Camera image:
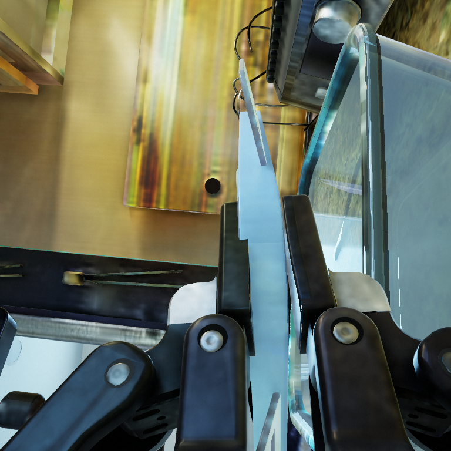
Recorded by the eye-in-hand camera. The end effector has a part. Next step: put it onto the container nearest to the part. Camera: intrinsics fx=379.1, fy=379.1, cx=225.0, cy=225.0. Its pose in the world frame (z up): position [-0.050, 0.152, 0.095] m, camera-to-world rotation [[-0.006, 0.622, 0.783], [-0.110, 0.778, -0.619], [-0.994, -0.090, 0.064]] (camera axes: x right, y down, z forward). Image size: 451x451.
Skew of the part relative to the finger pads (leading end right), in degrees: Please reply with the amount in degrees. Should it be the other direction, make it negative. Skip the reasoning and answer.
+88
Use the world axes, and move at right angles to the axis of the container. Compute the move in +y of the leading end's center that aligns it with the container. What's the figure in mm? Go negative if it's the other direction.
-14.4
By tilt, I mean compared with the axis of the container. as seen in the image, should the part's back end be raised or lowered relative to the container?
it should be raised.
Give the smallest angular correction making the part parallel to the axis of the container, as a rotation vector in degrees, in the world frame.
[6, -5, 0]
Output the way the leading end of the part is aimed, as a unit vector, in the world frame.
[-0.08, -0.10, -0.99]
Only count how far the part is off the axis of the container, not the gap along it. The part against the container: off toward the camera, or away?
away
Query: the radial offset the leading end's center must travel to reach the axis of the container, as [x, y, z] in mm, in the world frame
[-19.8, -14.4, 0.0]
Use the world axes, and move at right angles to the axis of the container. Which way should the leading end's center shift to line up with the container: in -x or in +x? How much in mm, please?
19.8 mm -x
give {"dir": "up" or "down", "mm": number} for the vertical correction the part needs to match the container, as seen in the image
{"dir": "up", "mm": 22.6}
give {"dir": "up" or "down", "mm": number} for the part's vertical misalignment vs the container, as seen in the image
{"dir": "down", "mm": 22.6}
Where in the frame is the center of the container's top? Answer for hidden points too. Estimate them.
(313, 257)
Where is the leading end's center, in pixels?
(269, 298)
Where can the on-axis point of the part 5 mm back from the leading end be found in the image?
(259, 298)
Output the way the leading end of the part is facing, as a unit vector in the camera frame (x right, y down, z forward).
[1.00, -0.04, -0.06]
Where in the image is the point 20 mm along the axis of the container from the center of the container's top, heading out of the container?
(272, 253)
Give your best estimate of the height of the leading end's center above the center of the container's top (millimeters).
19.3
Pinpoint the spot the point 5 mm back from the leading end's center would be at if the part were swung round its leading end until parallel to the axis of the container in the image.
(259, 297)
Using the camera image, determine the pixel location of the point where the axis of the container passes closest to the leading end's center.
(273, 253)
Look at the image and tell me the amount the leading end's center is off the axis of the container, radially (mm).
24.5
